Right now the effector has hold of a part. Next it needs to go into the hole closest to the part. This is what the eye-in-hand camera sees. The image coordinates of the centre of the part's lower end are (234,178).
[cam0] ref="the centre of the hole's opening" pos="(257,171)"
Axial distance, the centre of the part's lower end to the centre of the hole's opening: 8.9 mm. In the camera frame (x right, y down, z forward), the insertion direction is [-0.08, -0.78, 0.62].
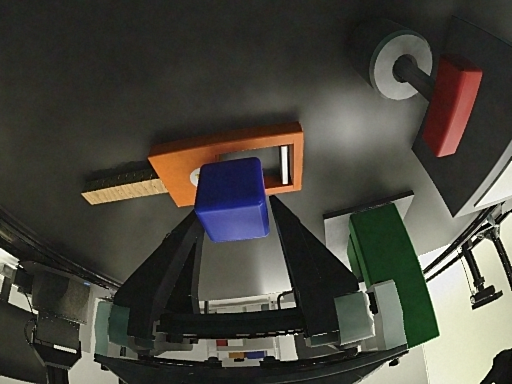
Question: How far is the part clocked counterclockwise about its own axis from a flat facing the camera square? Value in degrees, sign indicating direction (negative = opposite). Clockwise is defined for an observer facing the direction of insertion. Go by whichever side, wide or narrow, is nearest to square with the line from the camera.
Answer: 11
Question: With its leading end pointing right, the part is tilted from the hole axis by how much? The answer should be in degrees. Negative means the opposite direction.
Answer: 1
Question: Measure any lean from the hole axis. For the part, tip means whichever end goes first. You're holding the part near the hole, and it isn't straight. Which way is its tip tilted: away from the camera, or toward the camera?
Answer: away
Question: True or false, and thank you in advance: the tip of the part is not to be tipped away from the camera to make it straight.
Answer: True
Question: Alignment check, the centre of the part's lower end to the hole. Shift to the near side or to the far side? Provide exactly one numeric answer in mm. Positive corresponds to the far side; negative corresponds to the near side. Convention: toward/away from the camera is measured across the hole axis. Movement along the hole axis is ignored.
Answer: 3.2
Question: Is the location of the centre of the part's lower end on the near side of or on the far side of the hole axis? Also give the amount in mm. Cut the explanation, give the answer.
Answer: near side, 3.2 mm
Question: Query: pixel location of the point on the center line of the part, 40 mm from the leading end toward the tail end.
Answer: (234,224)
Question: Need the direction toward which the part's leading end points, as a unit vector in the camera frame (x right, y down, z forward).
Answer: [-0.06, -0.73, 0.68]
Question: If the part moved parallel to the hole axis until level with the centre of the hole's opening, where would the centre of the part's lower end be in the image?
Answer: (234,169)
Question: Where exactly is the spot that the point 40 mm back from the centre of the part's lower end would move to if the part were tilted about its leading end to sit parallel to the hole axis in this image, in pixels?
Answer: (236,227)
